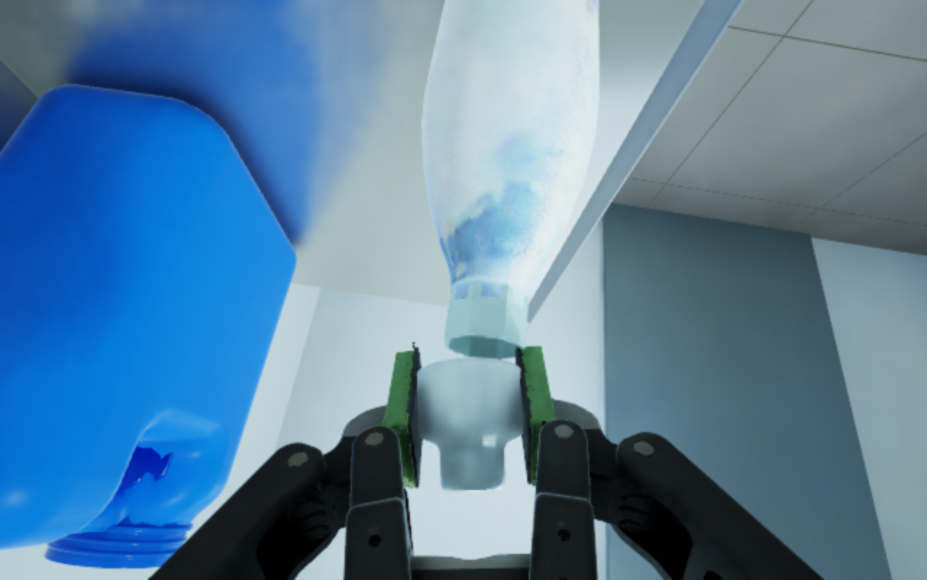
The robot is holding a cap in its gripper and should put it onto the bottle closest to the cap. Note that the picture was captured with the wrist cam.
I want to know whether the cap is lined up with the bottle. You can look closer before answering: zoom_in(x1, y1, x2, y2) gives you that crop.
zoom_in(370, 300, 600, 530)
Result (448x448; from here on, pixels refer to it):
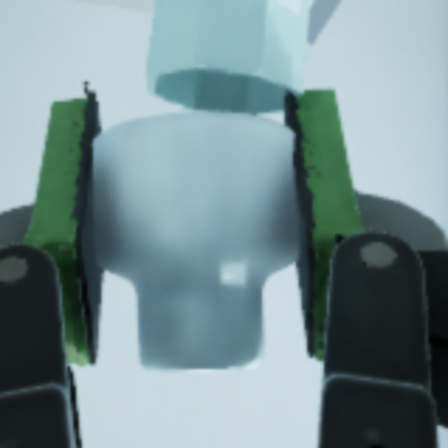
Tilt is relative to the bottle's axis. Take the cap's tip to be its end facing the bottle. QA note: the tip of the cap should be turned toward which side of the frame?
Right
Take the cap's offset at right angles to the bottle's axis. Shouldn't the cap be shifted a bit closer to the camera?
No
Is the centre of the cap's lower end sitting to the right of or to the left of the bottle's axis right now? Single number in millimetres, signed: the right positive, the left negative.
-4.0
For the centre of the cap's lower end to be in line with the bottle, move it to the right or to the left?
right
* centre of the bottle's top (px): (222, 93)
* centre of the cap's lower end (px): (194, 137)
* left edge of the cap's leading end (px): (92, 140)
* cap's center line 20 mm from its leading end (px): (198, 260)
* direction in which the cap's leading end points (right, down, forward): [-0.03, -0.91, 0.42]
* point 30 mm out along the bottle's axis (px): (203, 269)
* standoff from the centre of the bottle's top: 9.3 mm
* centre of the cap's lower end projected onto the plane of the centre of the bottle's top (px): (200, 85)
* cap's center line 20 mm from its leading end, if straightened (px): (179, 259)
